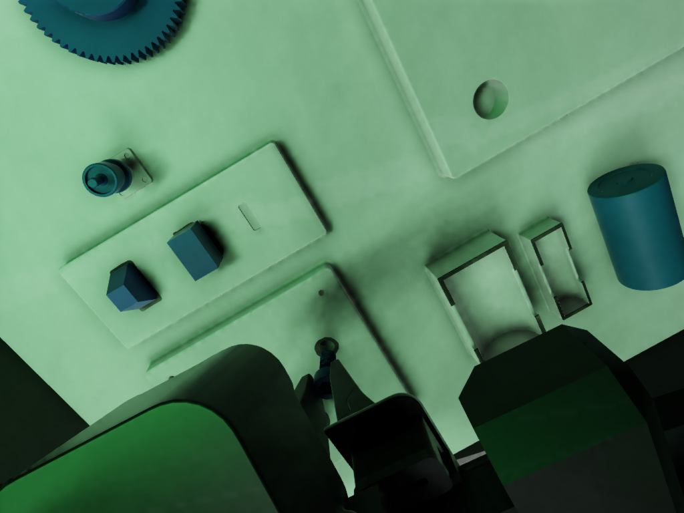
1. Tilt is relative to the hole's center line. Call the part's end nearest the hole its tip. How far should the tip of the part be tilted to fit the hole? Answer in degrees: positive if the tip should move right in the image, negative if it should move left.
-6°
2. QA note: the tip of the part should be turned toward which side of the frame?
Left
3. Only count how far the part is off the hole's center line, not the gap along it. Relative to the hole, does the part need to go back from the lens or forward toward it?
Forward toward the lens, 3 mm.
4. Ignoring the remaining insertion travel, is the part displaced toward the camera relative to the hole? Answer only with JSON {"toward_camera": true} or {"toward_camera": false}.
{"toward_camera": false}
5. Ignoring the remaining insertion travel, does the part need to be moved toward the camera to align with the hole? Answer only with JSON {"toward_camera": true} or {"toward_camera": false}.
{"toward_camera": true}
